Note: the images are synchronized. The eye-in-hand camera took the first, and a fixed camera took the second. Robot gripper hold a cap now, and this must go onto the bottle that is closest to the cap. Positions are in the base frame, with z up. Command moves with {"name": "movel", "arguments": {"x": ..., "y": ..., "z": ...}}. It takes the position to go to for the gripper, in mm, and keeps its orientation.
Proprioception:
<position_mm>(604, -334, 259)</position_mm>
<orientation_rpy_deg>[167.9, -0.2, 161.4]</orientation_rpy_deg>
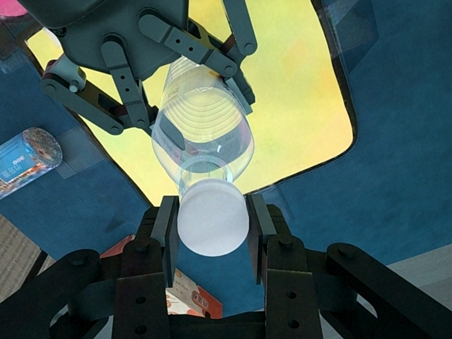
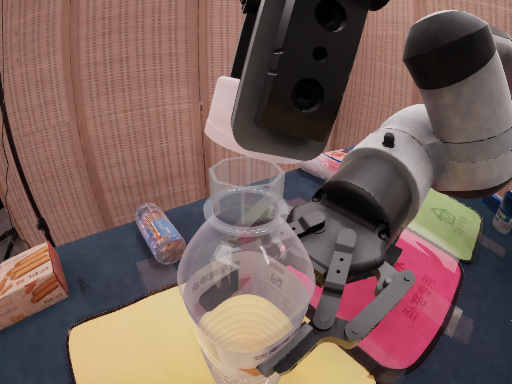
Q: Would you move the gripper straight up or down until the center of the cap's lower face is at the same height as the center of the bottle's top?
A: {"name": "movel", "arguments": {"x": 604, "y": -334, "z": 247}}
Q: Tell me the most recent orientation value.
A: [167.9, -0.2, 161.4]
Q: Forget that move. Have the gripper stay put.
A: {"name": "movel", "arguments": {"x": 604, "y": -334, "z": 259}}
